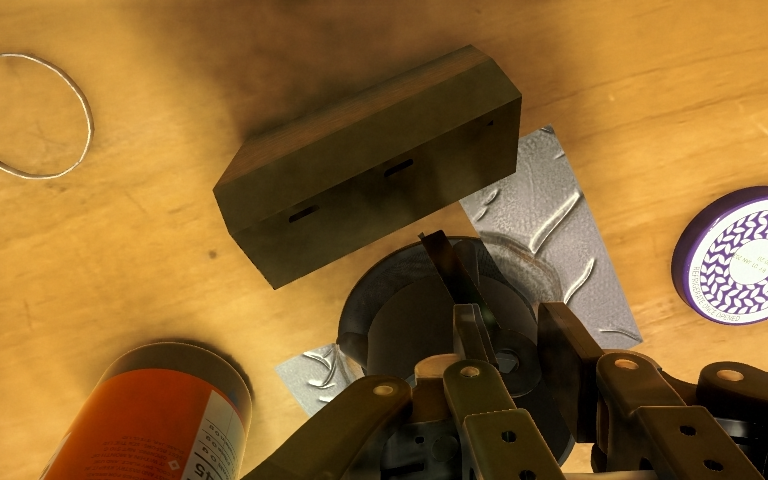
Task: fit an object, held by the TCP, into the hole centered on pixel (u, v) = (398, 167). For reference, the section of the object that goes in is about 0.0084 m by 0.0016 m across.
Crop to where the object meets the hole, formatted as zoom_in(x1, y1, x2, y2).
zoom_in(320, 140, 510, 330)
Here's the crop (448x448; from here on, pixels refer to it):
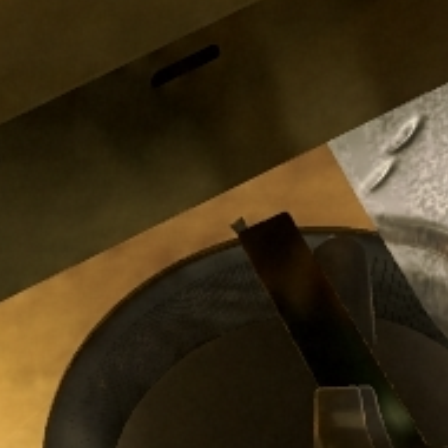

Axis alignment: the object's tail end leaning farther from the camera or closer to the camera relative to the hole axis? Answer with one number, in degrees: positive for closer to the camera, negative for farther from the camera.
-2.6

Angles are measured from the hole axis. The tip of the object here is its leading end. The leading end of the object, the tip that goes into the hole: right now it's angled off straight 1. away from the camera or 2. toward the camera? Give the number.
2

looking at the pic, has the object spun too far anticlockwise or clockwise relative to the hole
clockwise

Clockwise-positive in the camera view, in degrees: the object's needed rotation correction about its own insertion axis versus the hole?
-6.3°

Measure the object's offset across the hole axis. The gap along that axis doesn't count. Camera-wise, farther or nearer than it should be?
Farther

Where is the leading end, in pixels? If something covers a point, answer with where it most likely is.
(261, 221)

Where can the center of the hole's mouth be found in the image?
(185, 65)

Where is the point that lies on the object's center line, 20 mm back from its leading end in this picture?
(332, 340)

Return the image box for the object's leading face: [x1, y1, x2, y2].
[235, 209, 287, 235]

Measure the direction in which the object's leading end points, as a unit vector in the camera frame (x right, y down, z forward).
[-0.43, -0.79, 0.44]

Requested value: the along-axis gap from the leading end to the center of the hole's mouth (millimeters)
16

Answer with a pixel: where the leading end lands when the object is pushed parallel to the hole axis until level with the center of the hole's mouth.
(209, 135)

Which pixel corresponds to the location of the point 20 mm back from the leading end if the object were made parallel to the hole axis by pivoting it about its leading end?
(331, 338)
